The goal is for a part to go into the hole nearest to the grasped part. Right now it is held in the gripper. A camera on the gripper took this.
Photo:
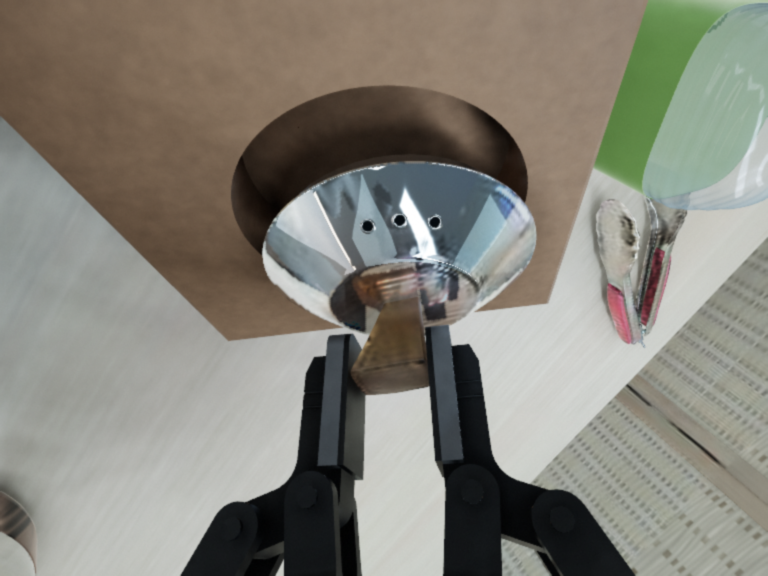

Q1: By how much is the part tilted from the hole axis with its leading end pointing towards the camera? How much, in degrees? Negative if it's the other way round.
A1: 0

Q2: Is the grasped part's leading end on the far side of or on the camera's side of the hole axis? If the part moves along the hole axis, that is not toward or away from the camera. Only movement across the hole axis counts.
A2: Far side

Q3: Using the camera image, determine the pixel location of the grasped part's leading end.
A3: [397, 244]

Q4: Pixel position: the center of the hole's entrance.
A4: [381, 215]

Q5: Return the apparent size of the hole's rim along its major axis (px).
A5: 296 px

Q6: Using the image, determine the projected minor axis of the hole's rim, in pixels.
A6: 203 px

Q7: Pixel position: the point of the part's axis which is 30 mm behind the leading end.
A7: [406, 332]

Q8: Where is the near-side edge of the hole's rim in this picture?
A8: [367, 86]

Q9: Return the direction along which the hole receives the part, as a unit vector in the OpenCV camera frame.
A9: [-0.06, -0.85, 0.53]

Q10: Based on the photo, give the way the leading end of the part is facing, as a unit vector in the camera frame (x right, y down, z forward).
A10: [-0.06, -0.84, 0.53]

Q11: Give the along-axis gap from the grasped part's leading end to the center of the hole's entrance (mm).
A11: 1.4 mm

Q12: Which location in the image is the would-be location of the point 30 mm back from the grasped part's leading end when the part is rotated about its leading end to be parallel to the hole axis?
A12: [406, 332]

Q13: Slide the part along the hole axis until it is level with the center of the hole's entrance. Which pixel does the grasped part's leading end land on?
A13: [397, 240]

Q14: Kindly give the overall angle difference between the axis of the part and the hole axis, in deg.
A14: 0°
